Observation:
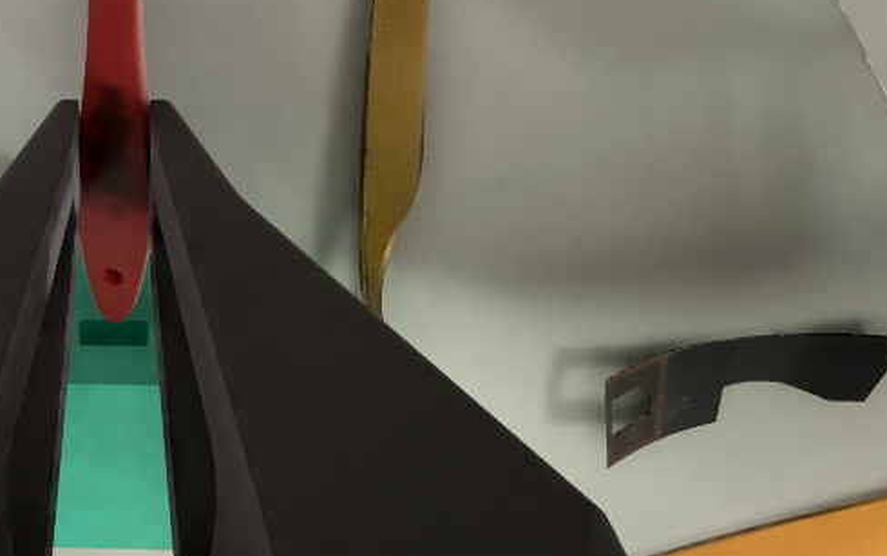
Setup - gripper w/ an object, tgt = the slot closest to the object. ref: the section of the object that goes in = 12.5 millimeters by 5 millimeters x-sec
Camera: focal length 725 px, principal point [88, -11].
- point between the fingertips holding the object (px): [114, 130]
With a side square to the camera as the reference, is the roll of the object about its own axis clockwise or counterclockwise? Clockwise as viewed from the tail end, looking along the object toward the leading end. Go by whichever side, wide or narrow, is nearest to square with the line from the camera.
clockwise
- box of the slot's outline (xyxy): [77, 319, 149, 346]
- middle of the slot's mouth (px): [113, 332]
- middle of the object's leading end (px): [115, 312]
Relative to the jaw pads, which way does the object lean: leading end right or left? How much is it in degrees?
0.2° right
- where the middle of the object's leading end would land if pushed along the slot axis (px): [115, 322]
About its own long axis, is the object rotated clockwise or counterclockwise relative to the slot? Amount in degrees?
14.1° clockwise
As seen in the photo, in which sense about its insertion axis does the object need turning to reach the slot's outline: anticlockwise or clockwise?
anticlockwise
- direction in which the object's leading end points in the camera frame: [0.02, 0.83, 0.55]
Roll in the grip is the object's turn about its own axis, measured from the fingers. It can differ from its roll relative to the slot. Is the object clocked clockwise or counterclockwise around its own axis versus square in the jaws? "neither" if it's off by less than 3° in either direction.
clockwise
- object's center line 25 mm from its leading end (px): [115, 225]
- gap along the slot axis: 0.003 m
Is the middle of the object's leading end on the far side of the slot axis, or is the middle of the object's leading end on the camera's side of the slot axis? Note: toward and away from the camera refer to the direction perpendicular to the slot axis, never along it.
far side
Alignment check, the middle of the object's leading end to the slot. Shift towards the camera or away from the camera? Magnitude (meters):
0.002 m towards
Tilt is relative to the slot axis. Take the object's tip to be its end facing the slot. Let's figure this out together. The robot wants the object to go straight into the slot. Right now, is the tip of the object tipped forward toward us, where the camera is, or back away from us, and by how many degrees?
Back away from us, 8.3 degrees.
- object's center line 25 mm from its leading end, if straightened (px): [116, 209]
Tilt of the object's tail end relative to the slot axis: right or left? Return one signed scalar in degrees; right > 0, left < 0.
-0.4
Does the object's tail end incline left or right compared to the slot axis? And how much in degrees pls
0.4° left
